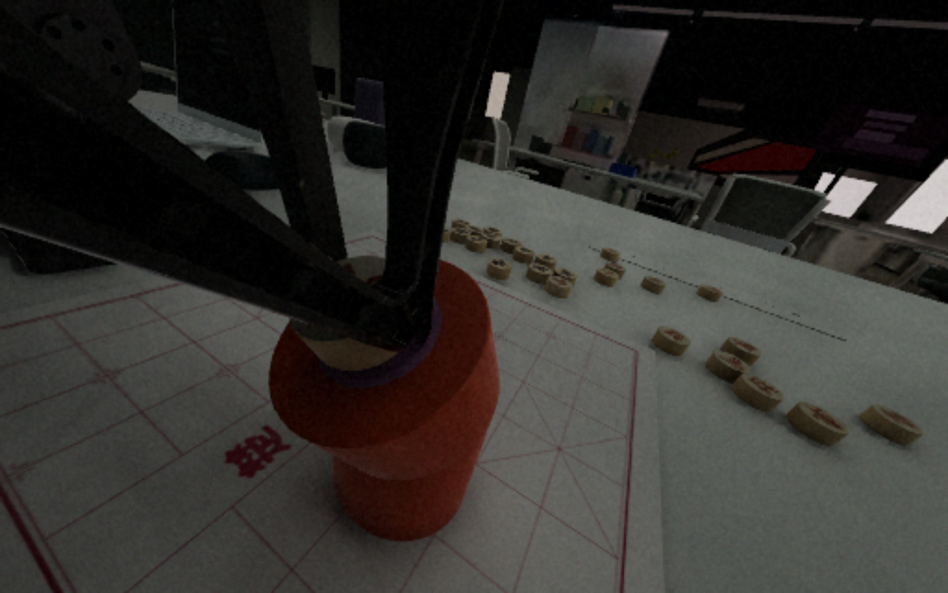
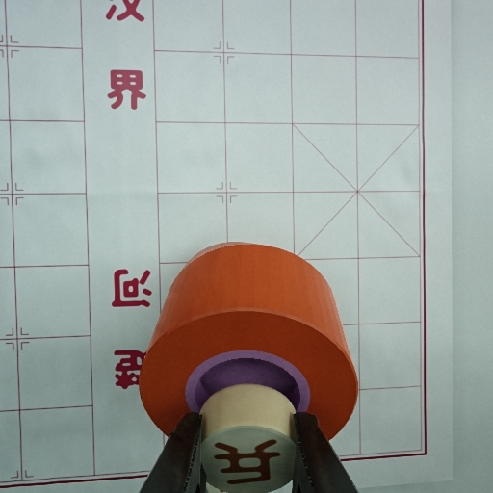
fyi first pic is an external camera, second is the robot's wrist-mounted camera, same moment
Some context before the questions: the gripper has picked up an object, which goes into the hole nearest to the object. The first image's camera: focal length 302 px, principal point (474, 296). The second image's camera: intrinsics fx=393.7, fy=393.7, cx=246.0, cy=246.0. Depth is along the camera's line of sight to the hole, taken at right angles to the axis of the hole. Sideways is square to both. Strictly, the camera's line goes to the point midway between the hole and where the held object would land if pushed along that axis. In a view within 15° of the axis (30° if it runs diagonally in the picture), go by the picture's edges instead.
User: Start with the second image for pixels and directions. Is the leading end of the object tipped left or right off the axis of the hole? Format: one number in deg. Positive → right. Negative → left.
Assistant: -2
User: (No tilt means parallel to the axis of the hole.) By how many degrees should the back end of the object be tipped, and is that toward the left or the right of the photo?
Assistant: 2°, toward the left.
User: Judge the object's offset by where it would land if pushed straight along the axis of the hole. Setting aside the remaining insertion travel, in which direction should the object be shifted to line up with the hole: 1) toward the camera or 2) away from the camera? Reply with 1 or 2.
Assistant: 1
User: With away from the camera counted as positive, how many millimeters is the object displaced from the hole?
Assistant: 2.5 mm
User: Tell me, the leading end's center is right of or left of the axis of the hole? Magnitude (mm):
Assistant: right, 0.3 mm
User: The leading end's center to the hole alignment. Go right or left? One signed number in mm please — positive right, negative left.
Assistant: -0.3
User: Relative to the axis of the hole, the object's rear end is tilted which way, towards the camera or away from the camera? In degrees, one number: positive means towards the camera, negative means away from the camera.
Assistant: 1
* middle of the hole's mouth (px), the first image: (380, 328)
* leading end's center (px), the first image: (368, 326)
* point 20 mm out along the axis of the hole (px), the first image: (344, 273)
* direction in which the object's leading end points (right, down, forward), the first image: [0.10, 0.66, 0.74]
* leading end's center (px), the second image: (248, 417)
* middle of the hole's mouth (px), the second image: (247, 397)
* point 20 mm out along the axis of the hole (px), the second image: (244, 472)
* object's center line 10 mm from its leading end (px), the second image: (248, 453)
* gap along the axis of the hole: 4.0 mm
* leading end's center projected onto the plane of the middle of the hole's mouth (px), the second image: (248, 404)
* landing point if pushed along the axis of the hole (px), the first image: (374, 335)
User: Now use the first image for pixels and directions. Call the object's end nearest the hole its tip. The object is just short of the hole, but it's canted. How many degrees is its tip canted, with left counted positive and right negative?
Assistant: +2°
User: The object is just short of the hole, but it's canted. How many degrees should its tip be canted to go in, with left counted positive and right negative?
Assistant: -2°
